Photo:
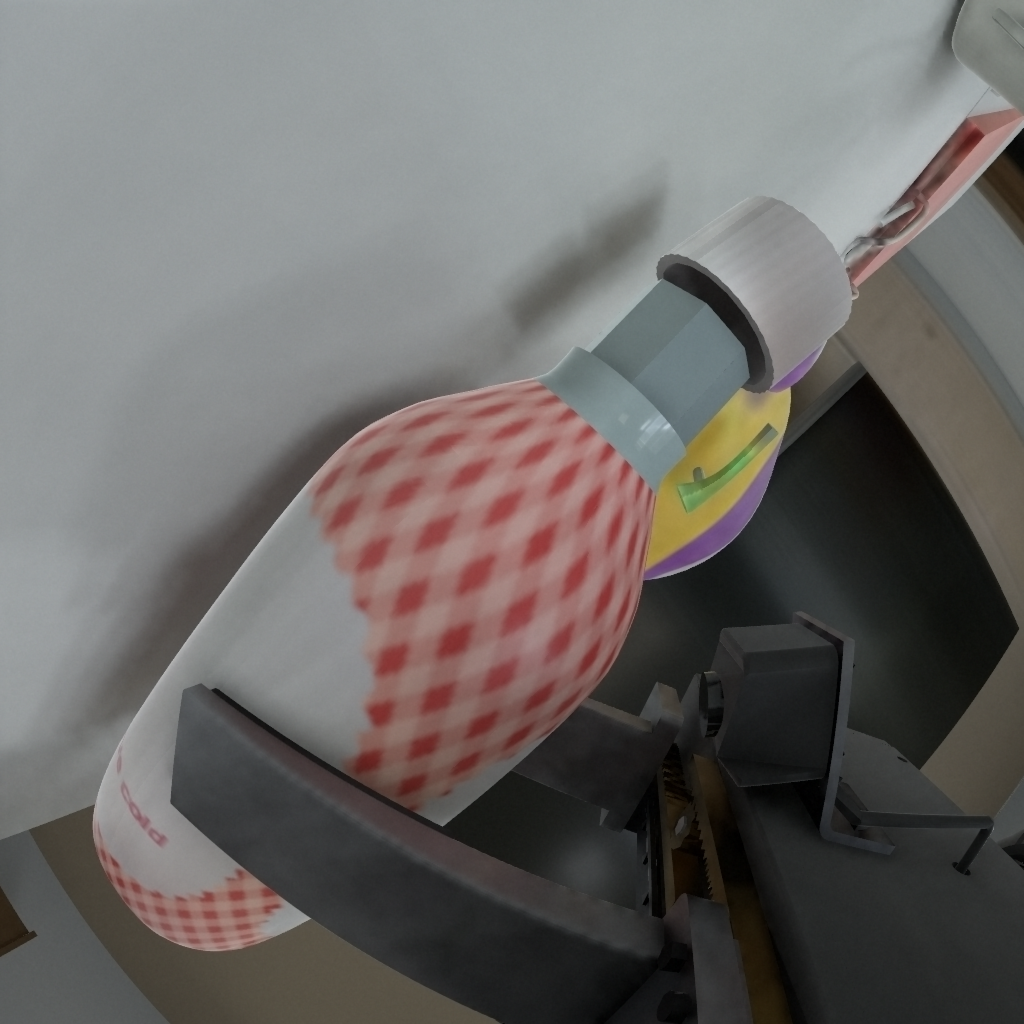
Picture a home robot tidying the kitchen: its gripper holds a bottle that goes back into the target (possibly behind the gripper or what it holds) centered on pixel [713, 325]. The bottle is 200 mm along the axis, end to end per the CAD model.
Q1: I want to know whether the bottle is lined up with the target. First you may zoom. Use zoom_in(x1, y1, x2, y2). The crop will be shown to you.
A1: zoom_in(130, 160, 750, 780)
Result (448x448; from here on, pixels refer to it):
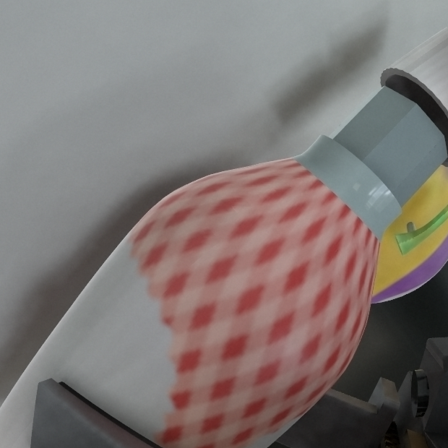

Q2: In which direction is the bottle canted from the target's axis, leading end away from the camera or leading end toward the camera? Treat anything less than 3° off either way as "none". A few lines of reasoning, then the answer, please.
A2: If it were straight, the bottle would be seen about 68° from end-on
It's seen about 70° from end-on
Its tail end leans 70 - 68 = 2° away from the camera, so its leading end points toward the camera
Final answer: none

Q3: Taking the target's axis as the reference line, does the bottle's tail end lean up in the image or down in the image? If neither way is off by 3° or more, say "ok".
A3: down
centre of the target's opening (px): (421, 119)
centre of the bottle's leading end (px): (410, 122)
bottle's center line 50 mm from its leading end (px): (272, 266)
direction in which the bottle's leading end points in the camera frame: [0.69, -0.71, -0.14]
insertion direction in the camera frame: [0.78, -0.62, -0.12]
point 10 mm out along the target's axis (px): (392, 141)
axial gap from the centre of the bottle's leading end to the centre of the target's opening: 2.5 mm
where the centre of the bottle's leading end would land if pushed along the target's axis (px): (417, 117)
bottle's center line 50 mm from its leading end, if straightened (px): (253, 246)
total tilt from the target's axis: 8°
